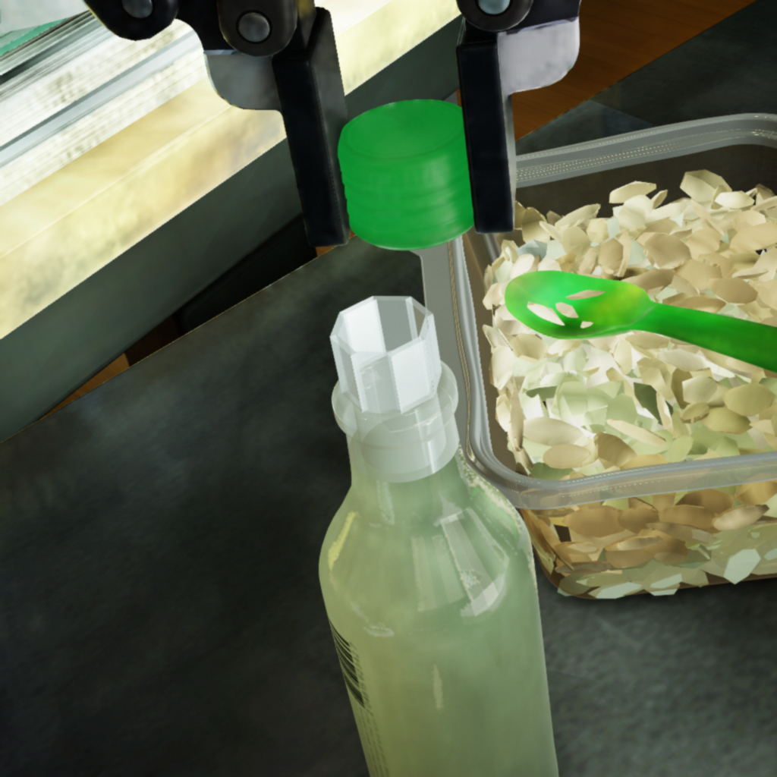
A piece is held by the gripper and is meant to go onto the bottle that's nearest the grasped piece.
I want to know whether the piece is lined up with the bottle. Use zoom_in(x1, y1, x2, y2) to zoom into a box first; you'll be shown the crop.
zoom_in(170, 60, 570, 460)
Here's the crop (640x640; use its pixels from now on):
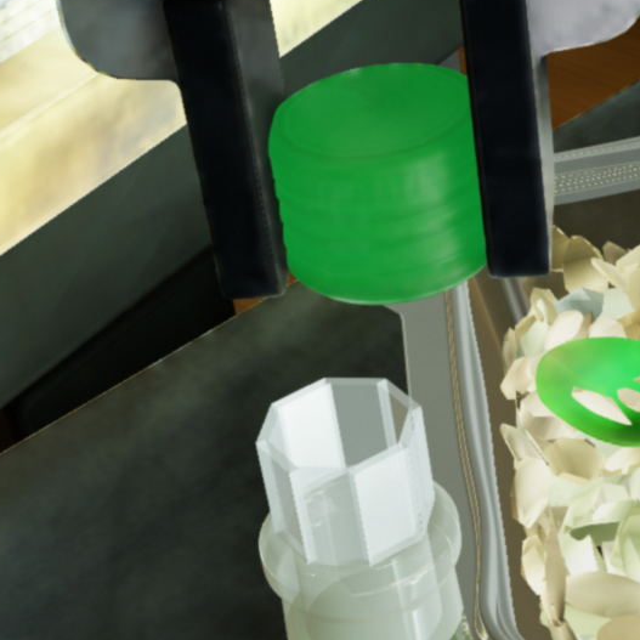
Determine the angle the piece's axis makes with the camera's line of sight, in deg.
60°
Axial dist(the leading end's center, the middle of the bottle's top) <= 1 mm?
no
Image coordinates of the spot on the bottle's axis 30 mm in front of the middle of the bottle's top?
[299, 212]
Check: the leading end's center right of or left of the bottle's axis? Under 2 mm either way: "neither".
right
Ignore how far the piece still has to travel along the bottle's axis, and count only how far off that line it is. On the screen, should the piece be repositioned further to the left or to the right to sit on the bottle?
It should be repositioned further to the left.
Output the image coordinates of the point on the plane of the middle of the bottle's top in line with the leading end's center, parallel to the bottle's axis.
[422, 411]
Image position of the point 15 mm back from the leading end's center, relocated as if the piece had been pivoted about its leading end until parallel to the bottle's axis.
[380, 136]
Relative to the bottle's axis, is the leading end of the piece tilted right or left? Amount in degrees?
0°
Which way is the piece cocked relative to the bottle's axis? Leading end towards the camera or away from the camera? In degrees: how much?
towards, 3°
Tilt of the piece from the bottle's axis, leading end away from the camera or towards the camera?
towards
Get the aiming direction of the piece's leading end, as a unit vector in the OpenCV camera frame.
[0.15, 0.79, 0.60]
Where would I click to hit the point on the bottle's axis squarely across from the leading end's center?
[309, 266]
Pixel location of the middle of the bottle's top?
[338, 424]
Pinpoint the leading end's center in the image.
[397, 252]
